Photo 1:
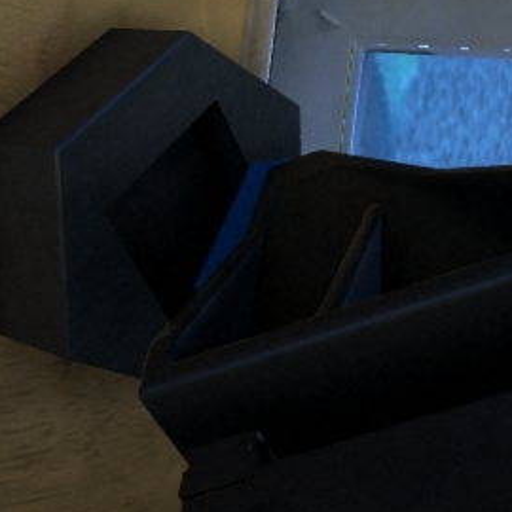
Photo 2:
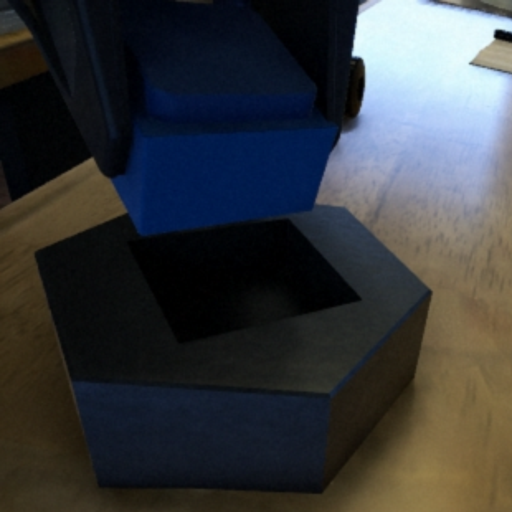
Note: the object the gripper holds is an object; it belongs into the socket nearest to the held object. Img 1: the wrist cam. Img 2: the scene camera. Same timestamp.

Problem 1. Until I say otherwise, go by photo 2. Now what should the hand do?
Swing the object's tail end 8° left and 14° away from the camera, pivoting on its leading end. Twist it 5° clockwise, as seen from its tail end. Shift the object 7.5 mm right and 4.7 mm towards the camera. Then slide it straight in.
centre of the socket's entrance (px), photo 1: (198, 218)
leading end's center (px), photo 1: (261, 276)
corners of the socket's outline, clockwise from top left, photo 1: (102, 210), (216, 99), (277, 224), (179, 339)
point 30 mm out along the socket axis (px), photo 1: (305, 239)
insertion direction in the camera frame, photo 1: [-0.80, -0.06, 0.60]
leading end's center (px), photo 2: (198, 164)
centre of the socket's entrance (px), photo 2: (243, 270)
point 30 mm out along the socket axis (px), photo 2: (240, 128)
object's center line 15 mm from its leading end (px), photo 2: (206, 94)
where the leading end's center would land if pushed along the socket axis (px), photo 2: (204, 258)
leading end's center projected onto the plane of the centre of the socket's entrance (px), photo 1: (189, 259)
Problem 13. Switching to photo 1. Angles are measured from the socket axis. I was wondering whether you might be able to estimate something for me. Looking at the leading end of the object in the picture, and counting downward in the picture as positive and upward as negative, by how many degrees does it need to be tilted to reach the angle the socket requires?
-15°
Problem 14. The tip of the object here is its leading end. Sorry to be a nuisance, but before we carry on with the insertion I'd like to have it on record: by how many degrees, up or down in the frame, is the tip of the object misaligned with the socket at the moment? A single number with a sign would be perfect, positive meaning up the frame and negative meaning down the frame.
-15°
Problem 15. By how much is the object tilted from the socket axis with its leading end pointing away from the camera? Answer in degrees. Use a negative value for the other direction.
-7
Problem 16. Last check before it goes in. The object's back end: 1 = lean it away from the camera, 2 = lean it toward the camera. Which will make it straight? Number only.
2
